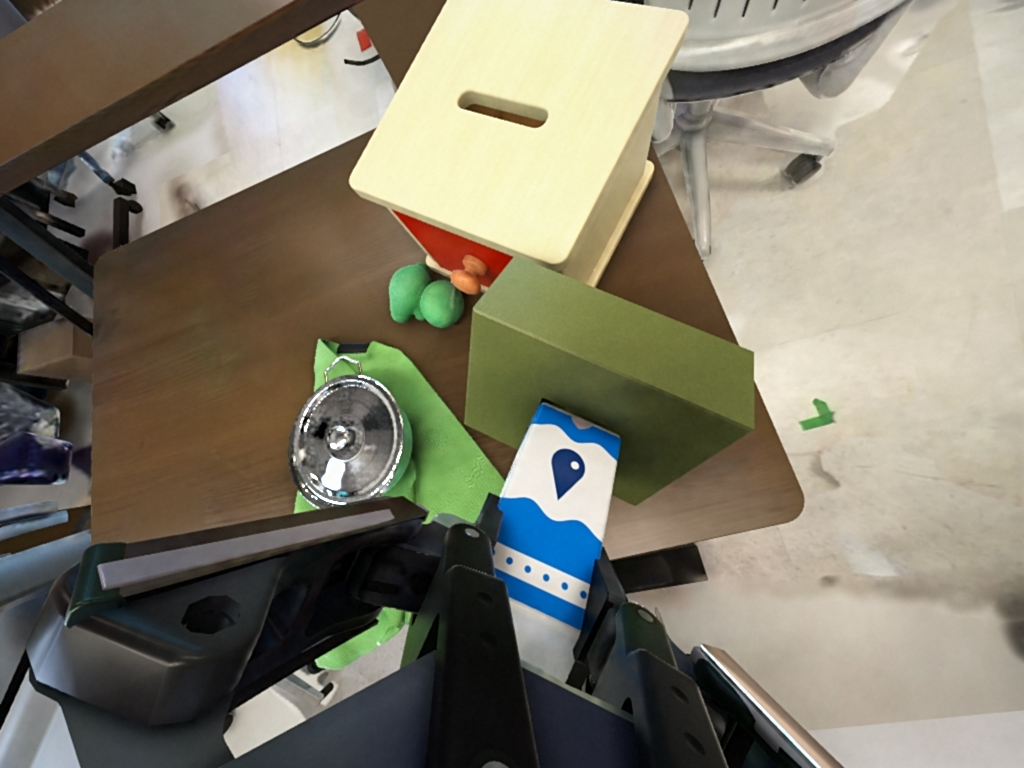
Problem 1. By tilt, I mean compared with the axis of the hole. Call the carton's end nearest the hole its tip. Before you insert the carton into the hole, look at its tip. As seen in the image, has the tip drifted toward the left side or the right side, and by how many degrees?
The left side, 3 degrees
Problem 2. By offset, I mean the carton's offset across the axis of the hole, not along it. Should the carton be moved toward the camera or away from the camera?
away from the camera
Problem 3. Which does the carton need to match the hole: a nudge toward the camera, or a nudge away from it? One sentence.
It needs a nudge away from the camera.
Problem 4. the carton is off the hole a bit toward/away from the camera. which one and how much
toward, 1.8 mm
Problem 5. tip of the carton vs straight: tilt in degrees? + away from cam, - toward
+4°
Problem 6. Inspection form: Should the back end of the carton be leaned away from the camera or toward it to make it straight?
The back end should be leaned 4° away from the camera.
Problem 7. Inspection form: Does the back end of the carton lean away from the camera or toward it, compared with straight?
The back end leans 4° toward the camera.
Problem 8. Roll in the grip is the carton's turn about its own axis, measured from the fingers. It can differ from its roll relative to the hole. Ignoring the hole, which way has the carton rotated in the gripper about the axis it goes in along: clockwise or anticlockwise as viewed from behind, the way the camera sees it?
anticlockwise
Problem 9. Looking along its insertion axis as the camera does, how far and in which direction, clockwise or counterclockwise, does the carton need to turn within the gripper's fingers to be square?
It needs to turn 2° clockwise in the fingers.
